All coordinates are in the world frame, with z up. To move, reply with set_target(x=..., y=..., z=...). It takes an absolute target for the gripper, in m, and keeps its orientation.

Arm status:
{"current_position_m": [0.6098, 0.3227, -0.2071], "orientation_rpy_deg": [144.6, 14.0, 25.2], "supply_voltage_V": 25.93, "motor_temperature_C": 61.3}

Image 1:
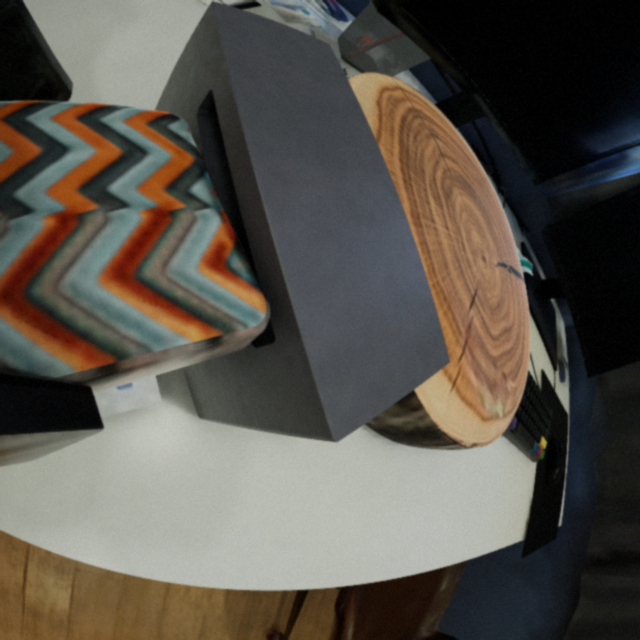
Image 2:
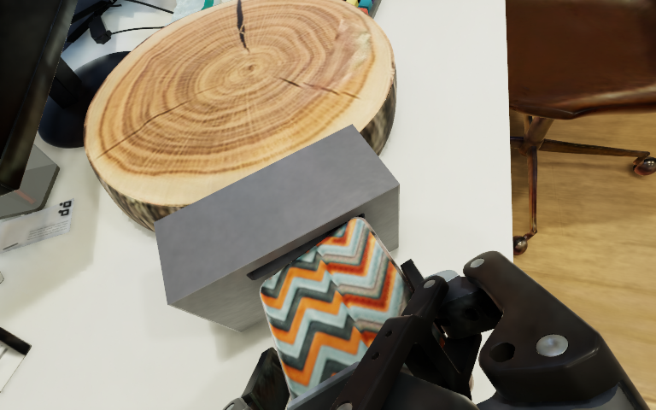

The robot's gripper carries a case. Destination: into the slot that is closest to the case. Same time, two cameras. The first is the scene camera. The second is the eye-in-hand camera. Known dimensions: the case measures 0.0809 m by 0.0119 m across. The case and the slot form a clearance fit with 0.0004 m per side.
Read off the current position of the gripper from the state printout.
[0.6098, 0.3227, -0.2071]
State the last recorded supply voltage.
25.93 V
